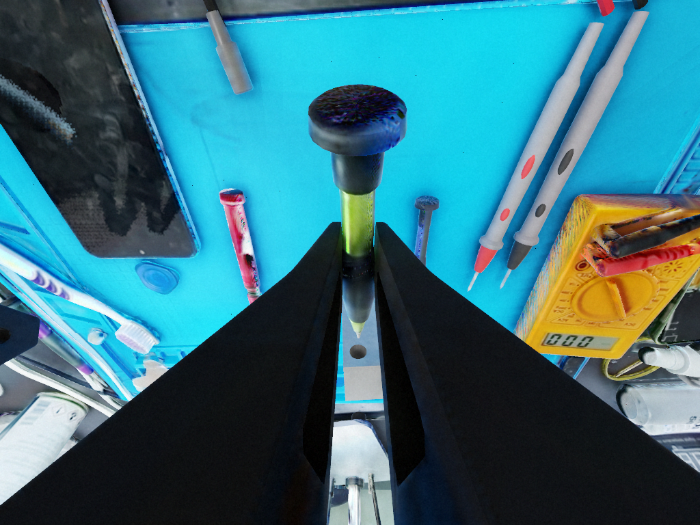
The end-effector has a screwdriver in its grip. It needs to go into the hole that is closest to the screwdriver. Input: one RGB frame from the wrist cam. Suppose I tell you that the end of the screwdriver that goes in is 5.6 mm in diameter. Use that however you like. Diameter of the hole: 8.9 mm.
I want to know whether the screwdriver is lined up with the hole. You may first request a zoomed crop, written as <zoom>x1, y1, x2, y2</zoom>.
<zoom>320, 280, 430, 390</zoom>
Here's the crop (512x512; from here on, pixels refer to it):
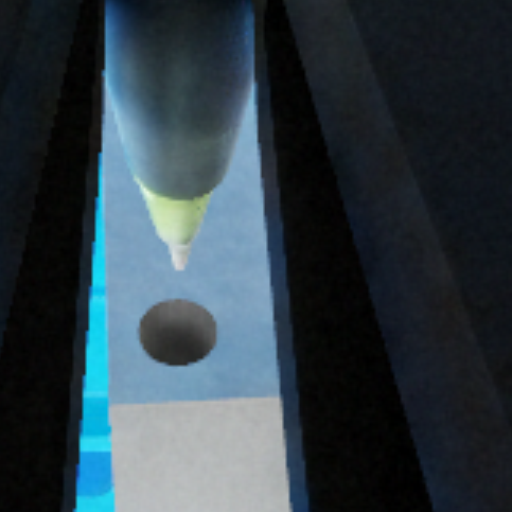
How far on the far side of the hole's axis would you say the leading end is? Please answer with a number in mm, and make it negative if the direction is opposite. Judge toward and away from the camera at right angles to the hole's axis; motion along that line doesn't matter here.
-0.4
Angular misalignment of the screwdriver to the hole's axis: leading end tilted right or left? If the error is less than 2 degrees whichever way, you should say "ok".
ok
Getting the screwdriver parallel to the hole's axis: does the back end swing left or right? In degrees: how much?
0.1 degrees right
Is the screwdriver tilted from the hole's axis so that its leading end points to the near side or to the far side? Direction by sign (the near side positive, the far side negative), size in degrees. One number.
-19.6
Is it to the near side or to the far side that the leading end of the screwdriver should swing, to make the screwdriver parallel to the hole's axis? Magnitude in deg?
19.6 degrees to the near side
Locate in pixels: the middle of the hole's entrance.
(177, 331)
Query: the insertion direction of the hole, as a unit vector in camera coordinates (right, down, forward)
[0.02, 0.82, 0.57]
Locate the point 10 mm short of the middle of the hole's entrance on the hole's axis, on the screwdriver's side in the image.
(177, 271)
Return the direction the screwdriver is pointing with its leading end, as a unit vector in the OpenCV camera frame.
[0.03, 0.58, 0.81]
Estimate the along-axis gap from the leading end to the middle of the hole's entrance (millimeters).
11.5
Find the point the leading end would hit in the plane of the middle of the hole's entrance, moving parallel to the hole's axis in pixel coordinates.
(180, 334)
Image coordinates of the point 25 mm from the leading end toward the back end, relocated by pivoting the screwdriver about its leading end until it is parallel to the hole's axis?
(178, 87)
